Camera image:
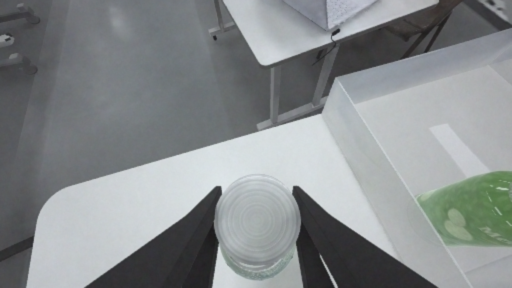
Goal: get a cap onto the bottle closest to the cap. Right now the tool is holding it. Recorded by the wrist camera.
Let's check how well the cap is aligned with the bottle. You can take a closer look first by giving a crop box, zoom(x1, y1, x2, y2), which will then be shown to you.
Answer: zoom(170, 108, 350, 288)
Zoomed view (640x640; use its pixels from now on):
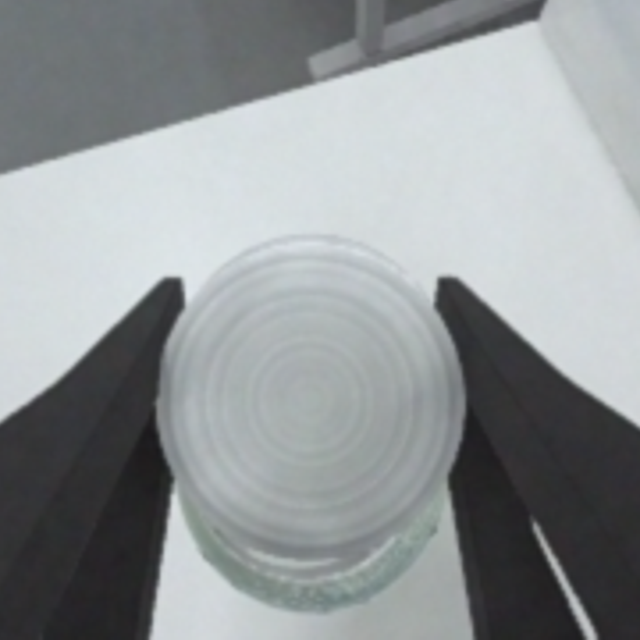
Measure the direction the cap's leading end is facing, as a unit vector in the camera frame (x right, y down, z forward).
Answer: [0.03, 0.08, 1.00]
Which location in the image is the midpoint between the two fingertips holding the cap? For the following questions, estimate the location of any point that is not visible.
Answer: (310, 307)
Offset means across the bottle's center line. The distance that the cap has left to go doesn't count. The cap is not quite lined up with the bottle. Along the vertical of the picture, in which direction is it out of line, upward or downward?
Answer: Upward
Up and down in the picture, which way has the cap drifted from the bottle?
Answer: Up
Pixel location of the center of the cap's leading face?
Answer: (311, 375)
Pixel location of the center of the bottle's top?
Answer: (298, 439)
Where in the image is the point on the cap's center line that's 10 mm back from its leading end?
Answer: (309, 395)
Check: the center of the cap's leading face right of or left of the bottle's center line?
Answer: Right
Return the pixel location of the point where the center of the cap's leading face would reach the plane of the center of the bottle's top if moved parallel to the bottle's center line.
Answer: (315, 387)
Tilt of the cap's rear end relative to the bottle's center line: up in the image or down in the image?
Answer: Down
